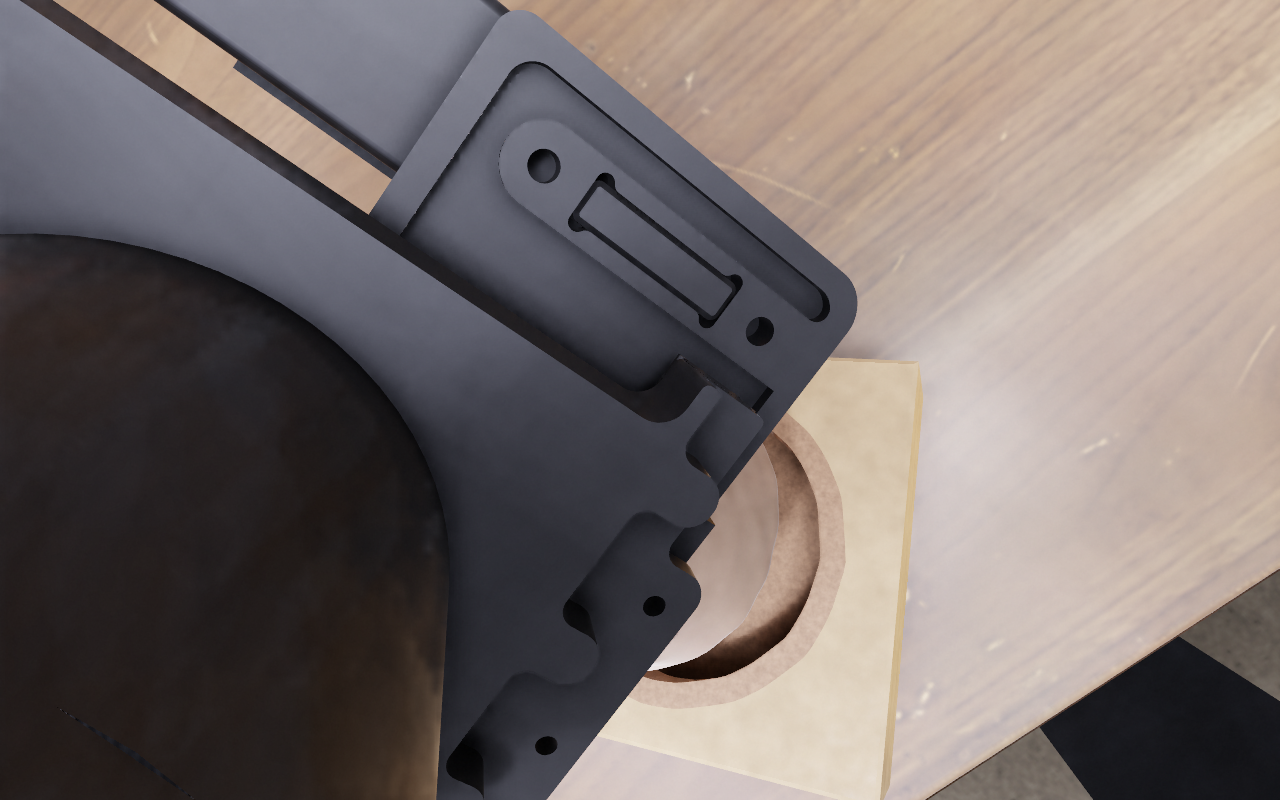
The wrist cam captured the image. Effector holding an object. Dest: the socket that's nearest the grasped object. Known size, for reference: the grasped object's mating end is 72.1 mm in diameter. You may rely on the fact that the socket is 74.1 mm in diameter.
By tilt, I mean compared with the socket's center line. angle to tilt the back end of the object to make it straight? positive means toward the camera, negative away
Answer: +12°
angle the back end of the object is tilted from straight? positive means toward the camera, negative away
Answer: -12°
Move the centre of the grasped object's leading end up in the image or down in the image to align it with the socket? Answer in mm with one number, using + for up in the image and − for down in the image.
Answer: -0.4
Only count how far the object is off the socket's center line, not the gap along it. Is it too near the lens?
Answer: No
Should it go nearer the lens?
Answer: Yes
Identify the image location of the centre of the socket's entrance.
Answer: (679, 534)
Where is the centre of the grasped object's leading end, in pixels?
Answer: (650, 521)
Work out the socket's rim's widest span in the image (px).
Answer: 284 px
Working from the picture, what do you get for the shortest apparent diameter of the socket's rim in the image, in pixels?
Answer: 265 px
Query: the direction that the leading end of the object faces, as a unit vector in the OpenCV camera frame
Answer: [0.55, 0.29, 0.79]
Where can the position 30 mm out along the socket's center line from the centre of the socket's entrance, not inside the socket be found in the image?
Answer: (637, 518)
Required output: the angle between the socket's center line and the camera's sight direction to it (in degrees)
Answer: 20°
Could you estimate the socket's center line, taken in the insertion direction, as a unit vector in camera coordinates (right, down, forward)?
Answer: [0.36, 0.28, 0.89]
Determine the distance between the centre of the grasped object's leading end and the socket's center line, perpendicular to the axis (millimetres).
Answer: 4.0 mm
